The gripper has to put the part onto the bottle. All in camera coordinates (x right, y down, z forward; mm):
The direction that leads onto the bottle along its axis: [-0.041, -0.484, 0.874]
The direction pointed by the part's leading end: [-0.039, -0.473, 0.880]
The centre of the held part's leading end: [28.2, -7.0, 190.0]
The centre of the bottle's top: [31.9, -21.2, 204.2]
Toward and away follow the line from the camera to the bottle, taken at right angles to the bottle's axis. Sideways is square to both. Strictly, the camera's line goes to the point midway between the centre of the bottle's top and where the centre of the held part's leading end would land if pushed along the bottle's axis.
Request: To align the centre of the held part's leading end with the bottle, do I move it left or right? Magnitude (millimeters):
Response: 6.3 mm right
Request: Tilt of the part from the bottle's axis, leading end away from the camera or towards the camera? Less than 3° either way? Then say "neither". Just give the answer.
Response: neither
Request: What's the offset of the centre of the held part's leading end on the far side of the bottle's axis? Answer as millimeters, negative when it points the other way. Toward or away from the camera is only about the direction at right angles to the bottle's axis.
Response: 3.2
